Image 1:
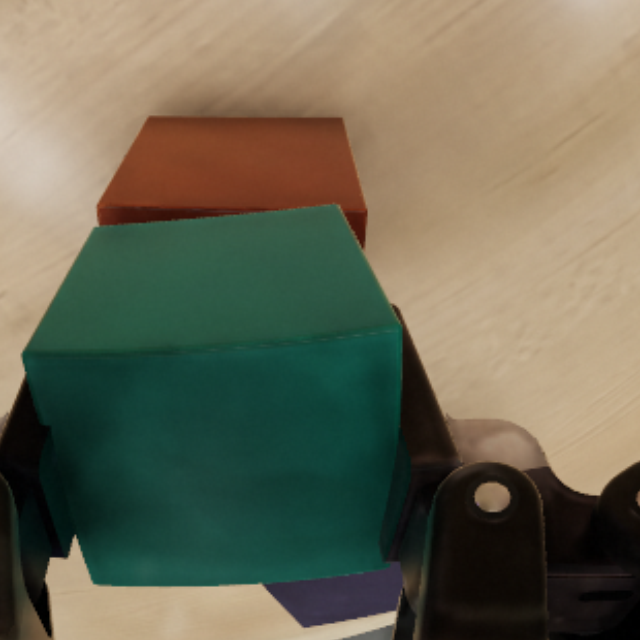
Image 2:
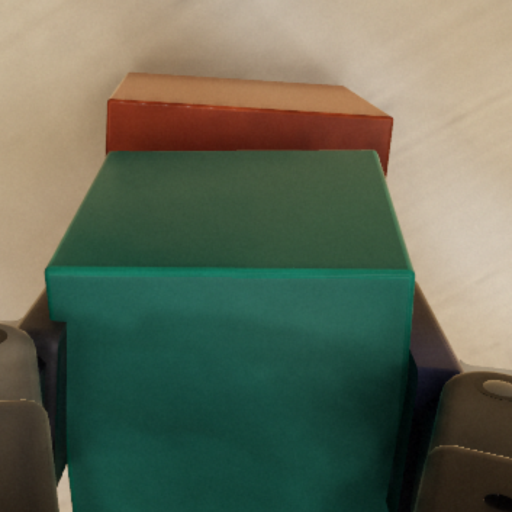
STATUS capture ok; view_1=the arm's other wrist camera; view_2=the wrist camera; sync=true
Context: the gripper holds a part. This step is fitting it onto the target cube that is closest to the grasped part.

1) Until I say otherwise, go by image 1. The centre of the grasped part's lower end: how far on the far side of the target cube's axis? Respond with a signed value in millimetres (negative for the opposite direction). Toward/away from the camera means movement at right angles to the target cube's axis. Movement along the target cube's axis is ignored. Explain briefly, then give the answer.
Image 1: leading end at [227, 324], target cube at [231, 319]
Image 2: leading end at [242, 270], target cube at [239, 247]
Let g be the gap along the axis, d the offset away from image 1's camera, and s the offset to the right in image 1
s ≈ -0.6 mm
In image 1 it looks 1.1 mm out along the axis: 0.62 g + 0.79 d = 1.1
In image 2 it looks 4.0 mm out along the axis: 0.29 g - 0.89 d - 0.36 s = 4.0
Solving: g = 5.1 mm, d = -2.6 mm
So: -2.6
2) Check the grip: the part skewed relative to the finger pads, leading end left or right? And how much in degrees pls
0°
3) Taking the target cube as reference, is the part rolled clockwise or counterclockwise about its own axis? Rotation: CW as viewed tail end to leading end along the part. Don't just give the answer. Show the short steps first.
Across its leading end, its midline runs from [111, 332] to [345, 311]
Matched to the target cube, that would run from [110, 322] to [344, 321]
So it's rolled about 5° counterclockwise
So: counterclockwise
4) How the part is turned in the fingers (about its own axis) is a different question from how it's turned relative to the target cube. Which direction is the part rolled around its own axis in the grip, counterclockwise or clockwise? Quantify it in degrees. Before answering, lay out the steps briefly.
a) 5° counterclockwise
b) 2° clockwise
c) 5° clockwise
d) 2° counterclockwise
Across its leading end, its midline runs from [111, 332] to [345, 311]
Square in the fingers, that would run from [110, 322] to [344, 321]
So it's rolled about 5° counterclockwise
So: a
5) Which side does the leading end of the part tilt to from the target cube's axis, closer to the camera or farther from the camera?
farther
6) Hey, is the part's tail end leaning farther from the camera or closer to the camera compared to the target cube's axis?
closer
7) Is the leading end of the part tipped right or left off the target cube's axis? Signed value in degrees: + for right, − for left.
-3
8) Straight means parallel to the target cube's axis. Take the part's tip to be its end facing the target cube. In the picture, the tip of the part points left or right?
left
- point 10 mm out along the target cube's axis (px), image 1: [227, 351]
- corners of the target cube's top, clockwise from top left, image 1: [93, 203], [369, 208], [347, 408], [120, 399]
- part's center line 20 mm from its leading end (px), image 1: [226, 384]
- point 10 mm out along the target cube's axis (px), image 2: [243, 264]
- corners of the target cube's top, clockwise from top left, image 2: [105, 97], [396, 115], [361, 383], [96, 367]
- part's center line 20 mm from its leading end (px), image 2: [238, 328]
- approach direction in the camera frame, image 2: [0.01, -0.28, 0.96]
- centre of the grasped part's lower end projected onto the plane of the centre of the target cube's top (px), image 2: [240, 261]
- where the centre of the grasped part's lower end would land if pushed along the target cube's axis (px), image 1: [229, 308]
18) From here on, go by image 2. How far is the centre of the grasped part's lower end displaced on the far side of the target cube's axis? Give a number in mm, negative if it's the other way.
2.7
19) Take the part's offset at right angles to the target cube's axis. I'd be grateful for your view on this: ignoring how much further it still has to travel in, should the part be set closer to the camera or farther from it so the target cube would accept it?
closer
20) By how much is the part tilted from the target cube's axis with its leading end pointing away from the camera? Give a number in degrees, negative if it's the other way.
-7
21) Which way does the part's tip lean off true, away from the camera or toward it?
Toward
